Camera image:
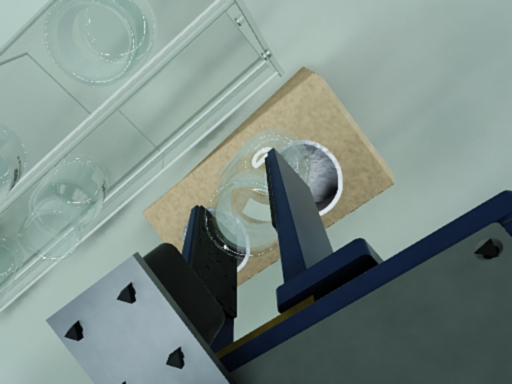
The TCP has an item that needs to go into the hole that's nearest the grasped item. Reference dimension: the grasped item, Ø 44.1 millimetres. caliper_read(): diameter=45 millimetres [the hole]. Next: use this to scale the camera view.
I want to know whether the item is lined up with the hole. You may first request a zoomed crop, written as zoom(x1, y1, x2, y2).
zoom(150, 50, 390, 290)
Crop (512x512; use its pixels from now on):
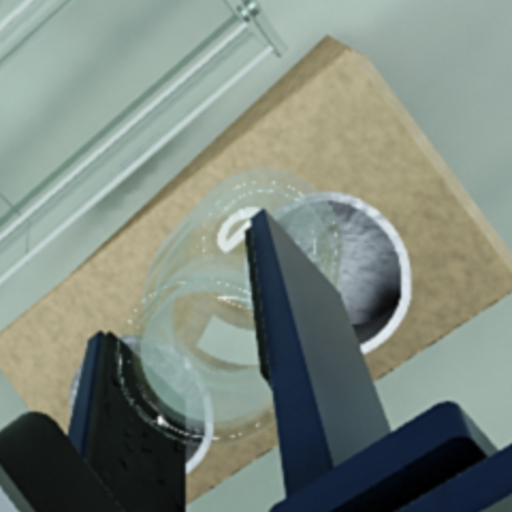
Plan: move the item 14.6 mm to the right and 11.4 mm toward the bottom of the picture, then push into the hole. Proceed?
No. Swing the item's back end 6 degrees to the left and 7 degrees toward the top of the picture, pivoting on its leading end. Then make that move, and slide it straight in.
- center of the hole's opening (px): (325, 277)
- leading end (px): (265, 244)
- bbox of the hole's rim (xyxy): [252, 200, 401, 351]
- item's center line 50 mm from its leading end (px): (237, 299)
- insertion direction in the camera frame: [0.28, -0.20, 0.94]
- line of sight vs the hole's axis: 14 degrees
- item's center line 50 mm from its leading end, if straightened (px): (213, 273)
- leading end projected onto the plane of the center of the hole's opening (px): (278, 237)
